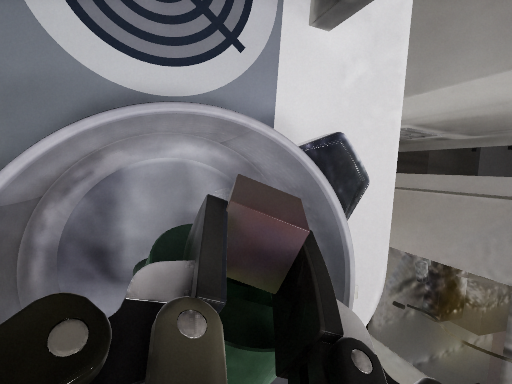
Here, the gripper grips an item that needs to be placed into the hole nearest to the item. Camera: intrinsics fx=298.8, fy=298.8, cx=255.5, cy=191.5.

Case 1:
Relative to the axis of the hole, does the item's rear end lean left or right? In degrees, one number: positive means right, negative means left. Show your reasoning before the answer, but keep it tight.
Leading end at [242, 259]
20 mm back along its center line: [264, 212]
If it were straight, that would be at [267, 213]
The difference has a component of 2.7 px left
At about 3.01 px/mm, that's 2.7 / 3.01 = 0.9 mm
Its rear end leans asin(0.9 / 20) = 3° that way, so its leading end points right
Final answer: -3
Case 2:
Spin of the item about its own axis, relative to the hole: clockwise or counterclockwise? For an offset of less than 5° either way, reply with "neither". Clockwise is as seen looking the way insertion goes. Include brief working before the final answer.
Across its leading end, its midline runs from [209, 247] to [274, 271]
Matched to the hole, that would run from [208, 250] to [274, 267]
So it's rolled about 10° clockwise
Final answer: clockwise
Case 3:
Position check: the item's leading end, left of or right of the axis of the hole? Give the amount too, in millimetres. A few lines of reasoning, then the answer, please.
Leading end at [242, 259], hole at [236, 273]
Gap along the axis ≈ 7.7 mm
Pushed straight in, it lands at [233, 275]
Its miss has a component of 1.3 px left
Scale that way ≈ 2.73 px/mm
Offset = 1.3 / 2.73 = 0.5 mm
Final answer: left, 0.5 mm
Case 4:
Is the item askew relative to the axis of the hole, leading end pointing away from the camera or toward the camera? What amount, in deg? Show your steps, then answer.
If it were straight, the item would be seen about 59° from end-on
It's seen about 57° from end-on
Its rear end leans 59 - 57 = 2° toward the camera, so its leading end points away from the camera
Final answer: away, 2°
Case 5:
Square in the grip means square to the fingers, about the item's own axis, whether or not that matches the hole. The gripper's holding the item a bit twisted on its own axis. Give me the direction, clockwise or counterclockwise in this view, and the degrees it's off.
Clockwise, 10°
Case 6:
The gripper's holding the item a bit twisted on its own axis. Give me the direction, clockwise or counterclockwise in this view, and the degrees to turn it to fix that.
Counterclockwise, 10°
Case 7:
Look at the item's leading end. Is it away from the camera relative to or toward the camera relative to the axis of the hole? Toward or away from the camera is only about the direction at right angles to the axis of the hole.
toward
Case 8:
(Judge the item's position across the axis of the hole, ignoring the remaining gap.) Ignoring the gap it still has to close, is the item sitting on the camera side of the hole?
Yes
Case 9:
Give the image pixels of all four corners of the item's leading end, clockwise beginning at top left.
[214, 229], [274, 252], [275, 295], [201, 268]
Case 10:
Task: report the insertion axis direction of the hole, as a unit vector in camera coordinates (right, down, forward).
[-0.43, 0.84, 0.32]
